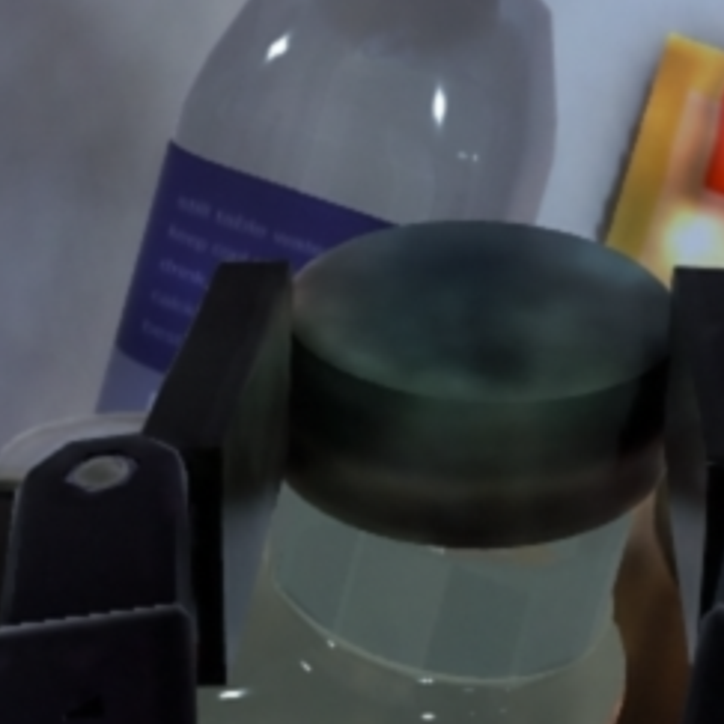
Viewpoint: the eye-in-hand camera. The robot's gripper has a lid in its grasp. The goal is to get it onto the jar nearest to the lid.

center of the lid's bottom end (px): [472, 430]
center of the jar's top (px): [465, 474]
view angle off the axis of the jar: 64.6°
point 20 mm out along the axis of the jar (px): [511, 307]
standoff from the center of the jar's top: 6.2 mm
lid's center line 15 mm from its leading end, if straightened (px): [507, 302]
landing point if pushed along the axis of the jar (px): [458, 482]

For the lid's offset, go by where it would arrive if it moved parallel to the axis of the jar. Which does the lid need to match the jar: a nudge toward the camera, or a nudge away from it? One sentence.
It needs a nudge away from the camera.

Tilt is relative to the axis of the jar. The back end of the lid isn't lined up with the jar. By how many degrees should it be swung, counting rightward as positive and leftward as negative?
+9.7°

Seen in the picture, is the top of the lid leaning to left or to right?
left

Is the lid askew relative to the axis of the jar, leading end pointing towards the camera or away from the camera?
away

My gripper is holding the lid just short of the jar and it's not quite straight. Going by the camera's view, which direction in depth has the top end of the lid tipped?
Toward the camera
